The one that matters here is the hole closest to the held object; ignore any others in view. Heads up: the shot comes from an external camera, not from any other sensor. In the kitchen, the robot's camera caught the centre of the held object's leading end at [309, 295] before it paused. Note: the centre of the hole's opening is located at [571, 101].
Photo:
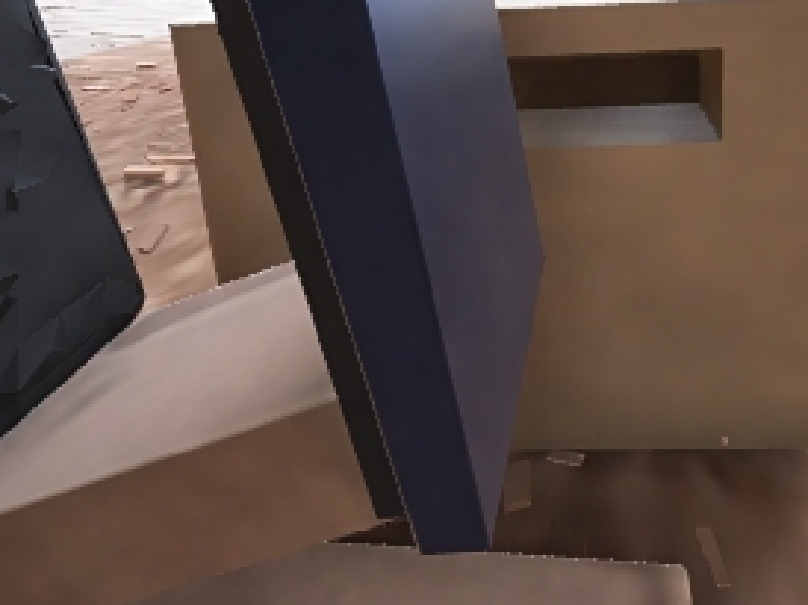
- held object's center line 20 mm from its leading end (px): [180, 478]
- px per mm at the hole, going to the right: 7.9
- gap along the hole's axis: 0.0259 m
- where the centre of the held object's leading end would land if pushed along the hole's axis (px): [384, 172]
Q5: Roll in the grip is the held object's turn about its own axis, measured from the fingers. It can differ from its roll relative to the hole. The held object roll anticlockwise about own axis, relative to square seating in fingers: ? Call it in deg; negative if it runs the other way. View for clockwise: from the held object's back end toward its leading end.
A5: 10.2
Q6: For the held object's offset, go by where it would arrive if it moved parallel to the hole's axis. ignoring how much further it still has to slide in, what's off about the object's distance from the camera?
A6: it's too far
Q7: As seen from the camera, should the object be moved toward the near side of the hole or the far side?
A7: near
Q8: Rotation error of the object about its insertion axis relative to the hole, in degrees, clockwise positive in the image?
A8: -19.5
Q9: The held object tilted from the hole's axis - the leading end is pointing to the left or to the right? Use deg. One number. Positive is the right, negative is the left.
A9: 1.9
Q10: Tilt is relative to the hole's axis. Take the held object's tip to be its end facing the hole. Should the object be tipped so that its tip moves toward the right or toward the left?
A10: Its tip should move toward the left.
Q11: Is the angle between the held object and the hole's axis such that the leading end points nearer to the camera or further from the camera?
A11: further
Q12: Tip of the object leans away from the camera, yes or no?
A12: Yes
